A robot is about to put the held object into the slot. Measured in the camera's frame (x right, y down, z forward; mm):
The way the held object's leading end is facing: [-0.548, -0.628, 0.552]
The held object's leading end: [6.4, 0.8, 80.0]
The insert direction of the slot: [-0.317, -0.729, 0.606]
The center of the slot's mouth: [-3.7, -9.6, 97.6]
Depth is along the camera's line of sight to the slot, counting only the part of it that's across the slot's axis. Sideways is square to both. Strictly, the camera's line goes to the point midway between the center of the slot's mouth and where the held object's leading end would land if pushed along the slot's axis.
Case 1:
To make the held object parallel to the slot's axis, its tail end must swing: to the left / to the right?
left
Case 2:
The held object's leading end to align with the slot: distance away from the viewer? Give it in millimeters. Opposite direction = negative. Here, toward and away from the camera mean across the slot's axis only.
5.6
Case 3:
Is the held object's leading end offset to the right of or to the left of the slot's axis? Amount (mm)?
right, 5.3 mm
